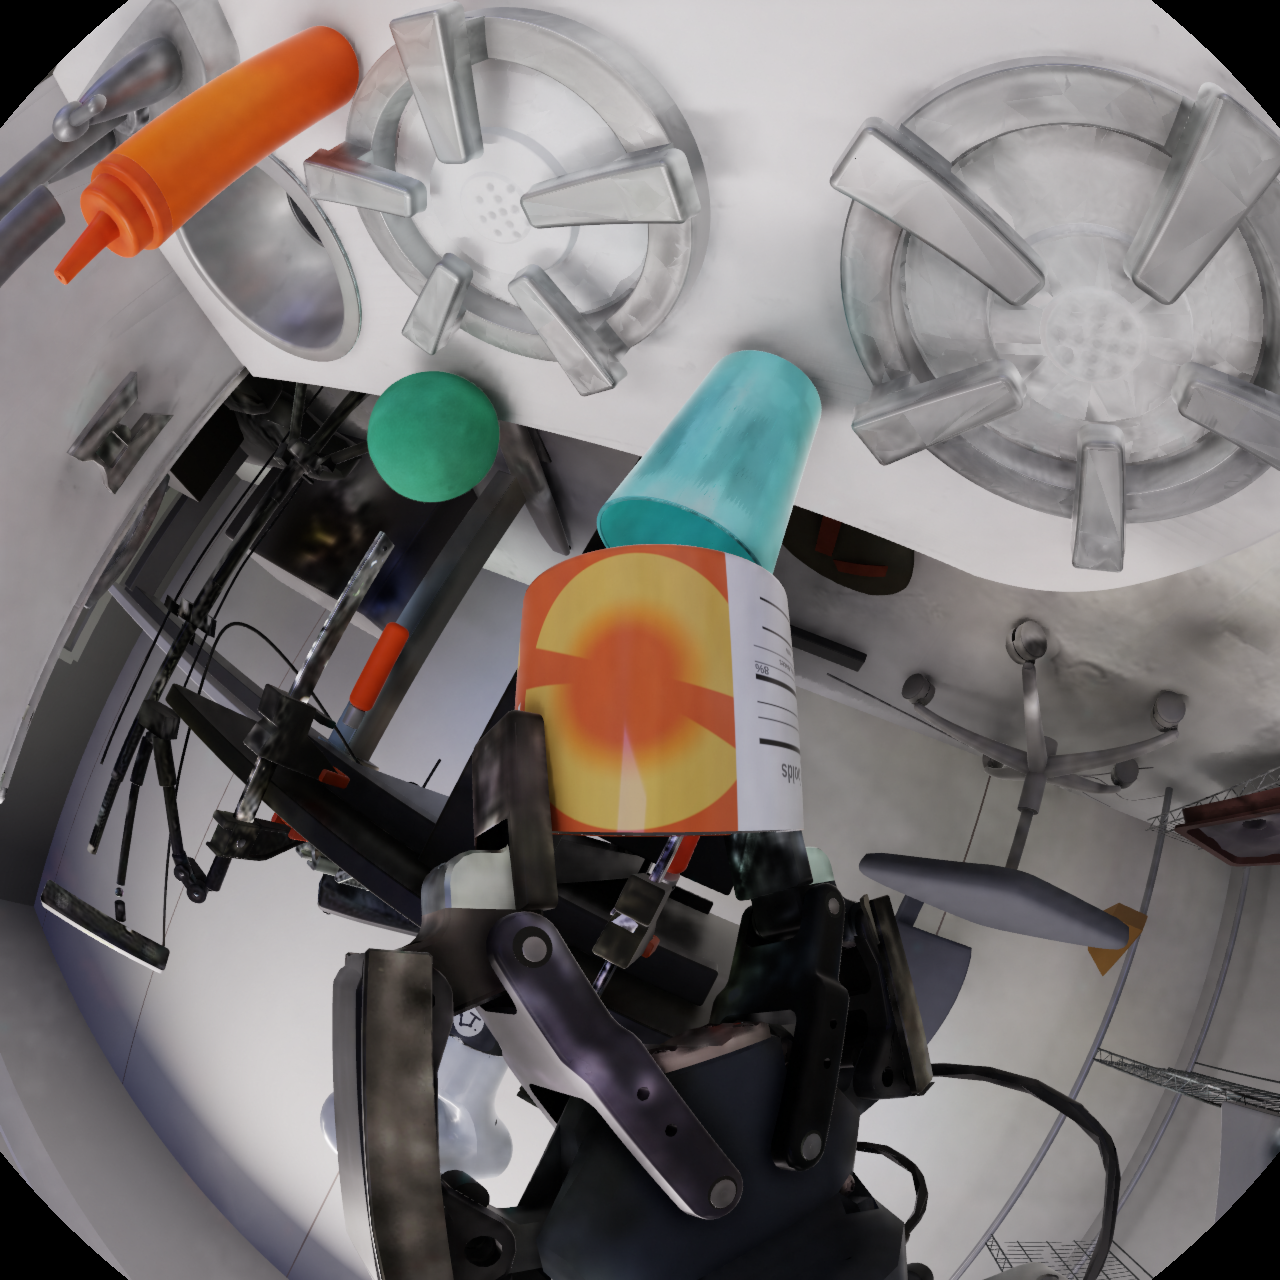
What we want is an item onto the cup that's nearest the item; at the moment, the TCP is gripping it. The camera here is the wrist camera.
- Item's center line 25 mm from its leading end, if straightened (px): [609, 695]
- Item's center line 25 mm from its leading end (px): [655, 705]
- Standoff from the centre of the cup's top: 15.0 mm
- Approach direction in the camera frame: [0.44, -0.84, 0.31]
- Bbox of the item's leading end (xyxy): [524, 540, 786, 651]

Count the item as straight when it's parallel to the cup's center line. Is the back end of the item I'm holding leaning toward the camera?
Yes.

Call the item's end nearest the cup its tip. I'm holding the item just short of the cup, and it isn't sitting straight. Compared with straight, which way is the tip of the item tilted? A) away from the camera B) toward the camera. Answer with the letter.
A
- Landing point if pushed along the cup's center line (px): [680, 559]
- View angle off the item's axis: 66 degrees
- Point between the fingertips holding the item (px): [641, 729]
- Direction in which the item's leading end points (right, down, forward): [0.00, -0.94, 0.35]
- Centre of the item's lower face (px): [655, 607]

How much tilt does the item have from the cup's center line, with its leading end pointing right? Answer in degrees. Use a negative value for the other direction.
-25

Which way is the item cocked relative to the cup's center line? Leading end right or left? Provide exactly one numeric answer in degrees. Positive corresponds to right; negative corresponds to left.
-25
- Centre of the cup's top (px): [678, 560]
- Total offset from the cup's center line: 0.7 mm
